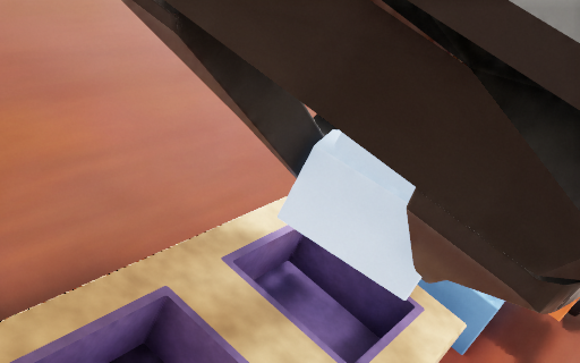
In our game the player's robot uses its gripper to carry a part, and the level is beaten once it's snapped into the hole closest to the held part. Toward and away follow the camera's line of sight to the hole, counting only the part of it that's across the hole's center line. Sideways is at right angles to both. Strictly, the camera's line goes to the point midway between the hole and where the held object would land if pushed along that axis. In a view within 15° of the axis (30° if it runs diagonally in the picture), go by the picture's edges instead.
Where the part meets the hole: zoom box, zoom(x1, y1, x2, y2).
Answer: zoom(180, 33, 510, 363)
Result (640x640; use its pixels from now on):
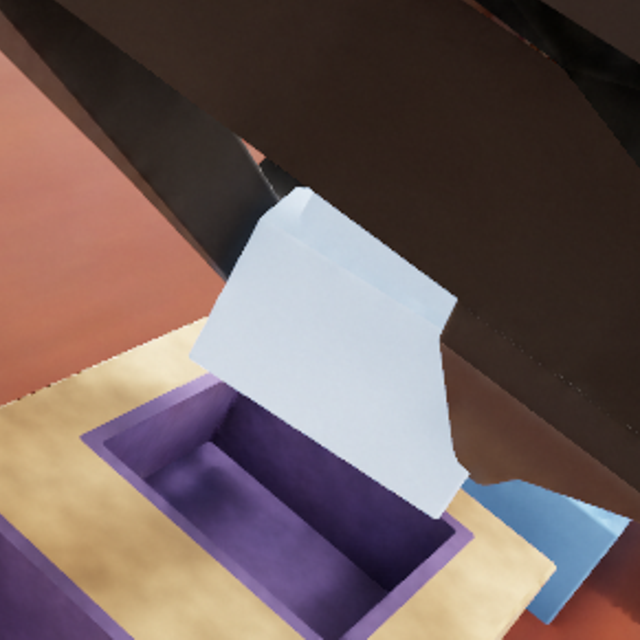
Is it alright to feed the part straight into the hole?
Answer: No. Twist the part 11° clockwise, as seen from its tail end. Then push it straight in.
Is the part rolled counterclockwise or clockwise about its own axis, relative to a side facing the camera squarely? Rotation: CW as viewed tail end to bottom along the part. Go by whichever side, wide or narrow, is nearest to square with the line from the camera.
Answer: clockwise
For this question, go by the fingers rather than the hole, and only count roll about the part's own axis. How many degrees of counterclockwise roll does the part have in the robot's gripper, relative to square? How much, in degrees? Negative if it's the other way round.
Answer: +12
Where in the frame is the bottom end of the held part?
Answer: [352, 381]
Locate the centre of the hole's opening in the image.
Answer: [287, 489]
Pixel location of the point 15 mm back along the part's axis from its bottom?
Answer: [413, 280]
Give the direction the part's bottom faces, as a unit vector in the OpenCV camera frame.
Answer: [-0.41, 0.78, 0.47]
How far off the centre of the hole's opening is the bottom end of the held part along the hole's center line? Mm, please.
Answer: 17.7 mm
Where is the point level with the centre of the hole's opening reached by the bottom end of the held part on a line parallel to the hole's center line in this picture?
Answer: [285, 488]
